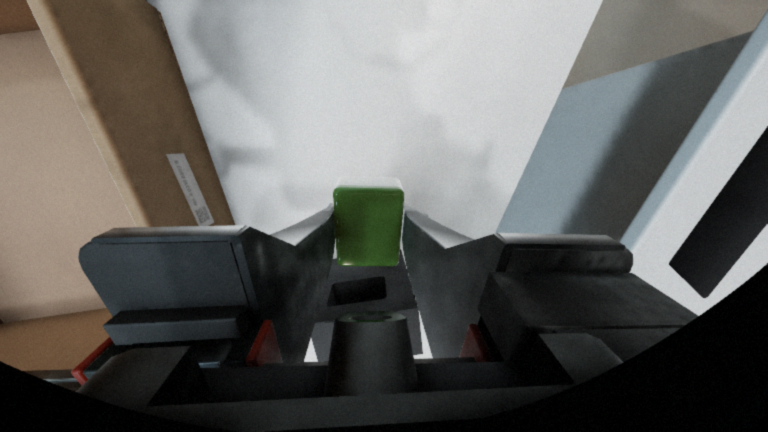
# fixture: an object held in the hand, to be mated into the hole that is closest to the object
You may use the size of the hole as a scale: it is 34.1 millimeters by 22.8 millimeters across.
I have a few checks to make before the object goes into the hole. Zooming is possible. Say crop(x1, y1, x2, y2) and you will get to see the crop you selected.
crop(250, 130, 460, 340)
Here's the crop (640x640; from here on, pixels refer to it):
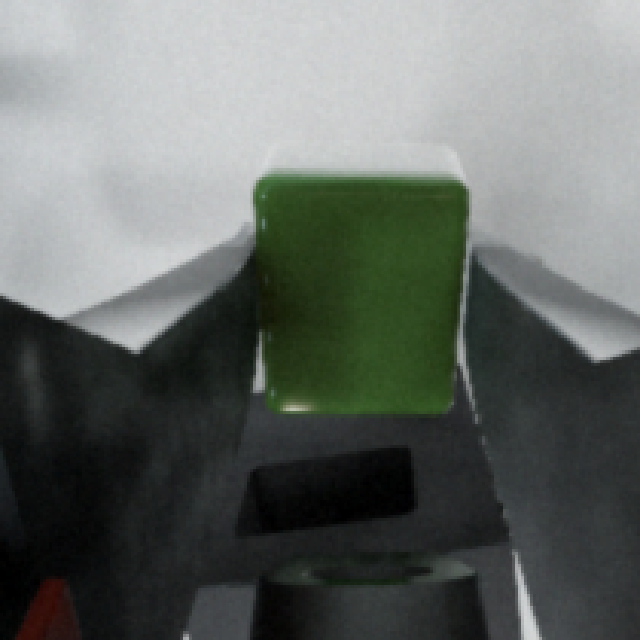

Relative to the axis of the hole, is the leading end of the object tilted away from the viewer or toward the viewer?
Away

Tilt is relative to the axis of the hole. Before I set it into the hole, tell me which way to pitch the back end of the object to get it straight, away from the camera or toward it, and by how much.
Away from the camera by 10°

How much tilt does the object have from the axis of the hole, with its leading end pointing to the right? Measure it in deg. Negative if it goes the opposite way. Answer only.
-8
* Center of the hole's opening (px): (328, 488)
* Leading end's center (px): (360, 384)
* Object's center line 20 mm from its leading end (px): (361, 290)
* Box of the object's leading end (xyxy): [266, 352, 450, 420]
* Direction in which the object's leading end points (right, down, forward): [-0.04, 0.90, 0.43]
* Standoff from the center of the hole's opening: 21.6 mm
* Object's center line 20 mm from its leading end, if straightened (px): (343, 284)
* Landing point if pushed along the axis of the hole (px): (376, 481)
